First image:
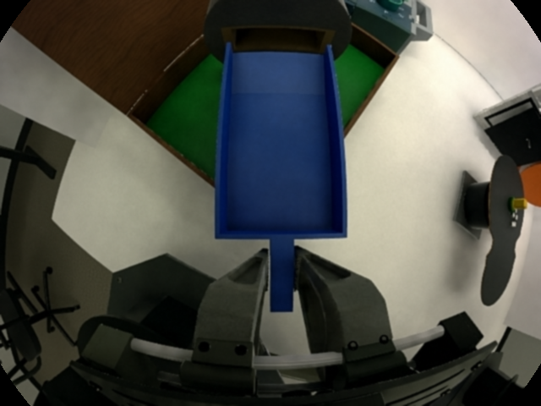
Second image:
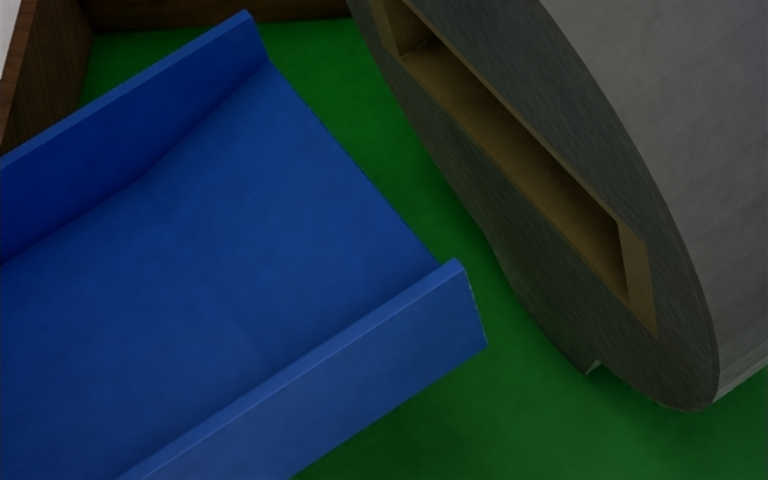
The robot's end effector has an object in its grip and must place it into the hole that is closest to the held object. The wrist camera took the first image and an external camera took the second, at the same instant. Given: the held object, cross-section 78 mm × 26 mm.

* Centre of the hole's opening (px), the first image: (278, 38)
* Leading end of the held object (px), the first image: (278, 51)
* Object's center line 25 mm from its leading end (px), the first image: (279, 75)
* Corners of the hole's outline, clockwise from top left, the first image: (231, 29), (325, 31), (318, 51), (234, 49)
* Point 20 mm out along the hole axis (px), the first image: (278, 54)
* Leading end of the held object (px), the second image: (362, 170)
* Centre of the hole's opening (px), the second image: (497, 131)
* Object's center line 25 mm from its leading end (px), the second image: (249, 242)
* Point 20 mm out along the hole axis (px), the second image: (413, 187)
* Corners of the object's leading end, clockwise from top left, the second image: (244, 7), (465, 268), (489, 346), (279, 91)
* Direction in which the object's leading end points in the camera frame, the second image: [0.83, -0.54, 0.16]
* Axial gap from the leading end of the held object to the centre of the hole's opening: 28.1 mm
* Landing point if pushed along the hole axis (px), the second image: (484, 90)
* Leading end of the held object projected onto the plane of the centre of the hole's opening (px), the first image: (277, 29)
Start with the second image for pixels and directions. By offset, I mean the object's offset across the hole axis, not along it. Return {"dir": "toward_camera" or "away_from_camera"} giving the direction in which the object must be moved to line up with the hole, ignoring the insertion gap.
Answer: {"dir": "away_from_camera"}
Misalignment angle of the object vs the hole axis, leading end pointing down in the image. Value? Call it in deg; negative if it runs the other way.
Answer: 1
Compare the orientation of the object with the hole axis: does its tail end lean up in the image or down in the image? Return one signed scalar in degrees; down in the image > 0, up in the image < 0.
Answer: -1
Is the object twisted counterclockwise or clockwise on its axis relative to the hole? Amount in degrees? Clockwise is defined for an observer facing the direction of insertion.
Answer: 1° counterclockwise
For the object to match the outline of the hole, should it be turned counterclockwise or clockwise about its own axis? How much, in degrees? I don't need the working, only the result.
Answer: 1° clockwise
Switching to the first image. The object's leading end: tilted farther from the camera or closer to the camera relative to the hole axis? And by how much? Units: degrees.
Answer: 1° farther
